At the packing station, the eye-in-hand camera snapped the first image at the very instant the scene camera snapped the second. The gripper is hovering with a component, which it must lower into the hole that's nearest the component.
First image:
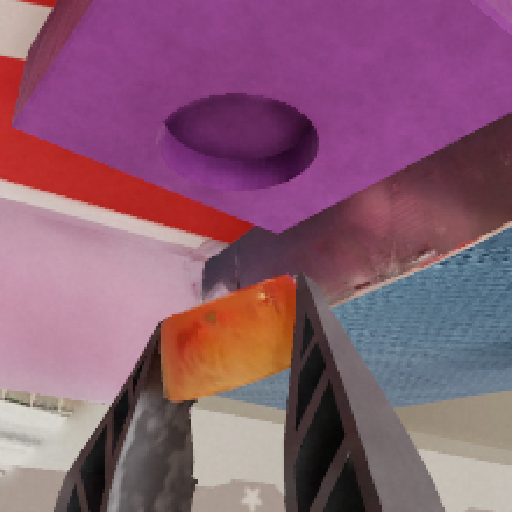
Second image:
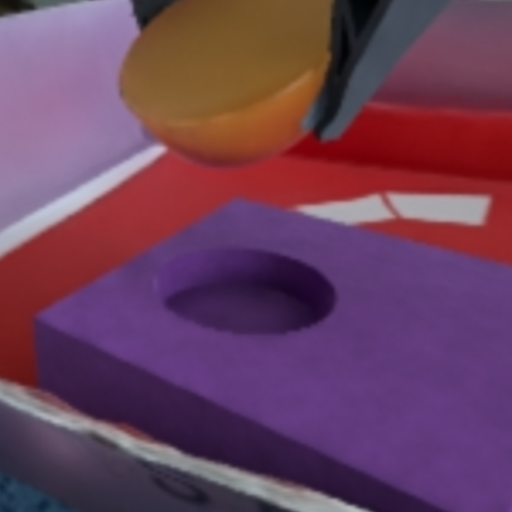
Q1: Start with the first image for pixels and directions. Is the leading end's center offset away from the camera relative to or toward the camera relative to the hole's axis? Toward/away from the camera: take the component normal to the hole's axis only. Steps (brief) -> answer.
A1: The first image: leading end at (224, 296), hole at (237, 148)
The second image: leading end at (245, 112), hole at (242, 286)
Let g be the gap along the axis, d the offset away from the first image's camera, and s the offset to the right in the first image
s ≈ -1.4 mm
In the first image it looks 32.2 mm out along the axis: 0.81 g + 0.58 d = 32.2
In the second image it looks -3.3 mm across the axis (right is positive): -0.98 d + 0.18 s = -3.3
Solving: g = 37.5 mm, d = 3.1 mm
=> away
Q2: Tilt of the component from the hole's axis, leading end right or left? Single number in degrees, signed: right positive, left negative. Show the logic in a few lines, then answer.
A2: Leading end at (224, 296)
10 mm back along its center line: (240, 338)
If it were straight, that would be at (222, 339)
The difference has a component of 17.6 px right
At about 4.59 px/mm, that's 17.6 / 4.59 = 3.8 mm
Its back end leans asin(3.8 / 10) = 22° that way, so its leading end points left
=> -22
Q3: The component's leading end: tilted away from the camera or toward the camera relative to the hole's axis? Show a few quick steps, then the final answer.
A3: If it were straight, the component would be seen about 69° from end-on
It's seen about 91° from end-on
Its back end leans 91 - 69 = 22° away from the camera, so its leading end points toward the camera
=> toward
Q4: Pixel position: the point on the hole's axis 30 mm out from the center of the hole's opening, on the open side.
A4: (232, 260)
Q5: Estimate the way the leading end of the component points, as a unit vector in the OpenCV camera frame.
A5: [-0.34, -0.94, 0.03]
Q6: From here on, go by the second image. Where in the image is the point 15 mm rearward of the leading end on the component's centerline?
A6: (226, 47)
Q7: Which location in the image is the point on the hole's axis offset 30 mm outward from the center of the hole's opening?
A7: (258, 152)
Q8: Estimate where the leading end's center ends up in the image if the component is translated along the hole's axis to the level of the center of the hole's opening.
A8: (227, 282)
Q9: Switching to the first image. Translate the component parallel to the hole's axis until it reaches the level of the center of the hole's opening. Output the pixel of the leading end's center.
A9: (231, 155)
